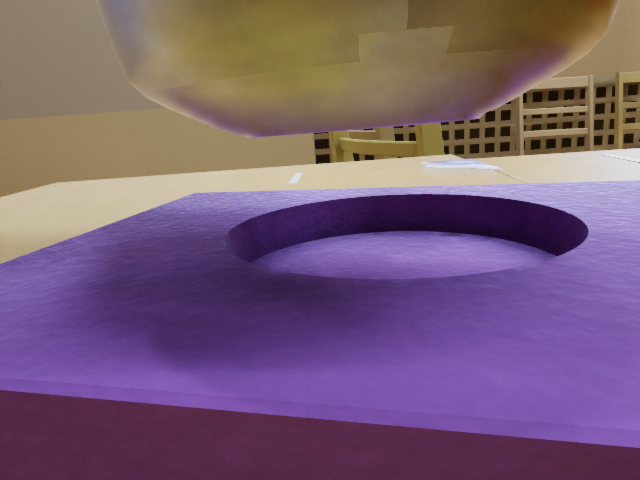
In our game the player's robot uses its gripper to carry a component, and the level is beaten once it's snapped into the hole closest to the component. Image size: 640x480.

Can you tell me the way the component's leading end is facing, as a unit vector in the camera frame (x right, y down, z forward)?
[0.09, 0.96, 0.25]

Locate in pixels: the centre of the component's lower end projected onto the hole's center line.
(392, 122)

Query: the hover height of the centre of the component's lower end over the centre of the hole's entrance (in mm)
24.9

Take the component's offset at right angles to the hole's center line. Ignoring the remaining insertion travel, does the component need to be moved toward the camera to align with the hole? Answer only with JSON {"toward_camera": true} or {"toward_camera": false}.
{"toward_camera": false}

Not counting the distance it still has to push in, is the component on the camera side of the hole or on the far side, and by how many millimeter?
On the camera side, 21.9 mm.

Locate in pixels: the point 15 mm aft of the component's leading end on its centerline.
(355, 48)

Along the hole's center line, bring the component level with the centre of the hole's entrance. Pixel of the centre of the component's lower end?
(366, 248)

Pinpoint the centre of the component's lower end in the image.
(360, 128)

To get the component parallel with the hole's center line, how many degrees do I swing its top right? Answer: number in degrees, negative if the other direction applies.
1

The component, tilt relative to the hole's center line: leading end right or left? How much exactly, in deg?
1° right
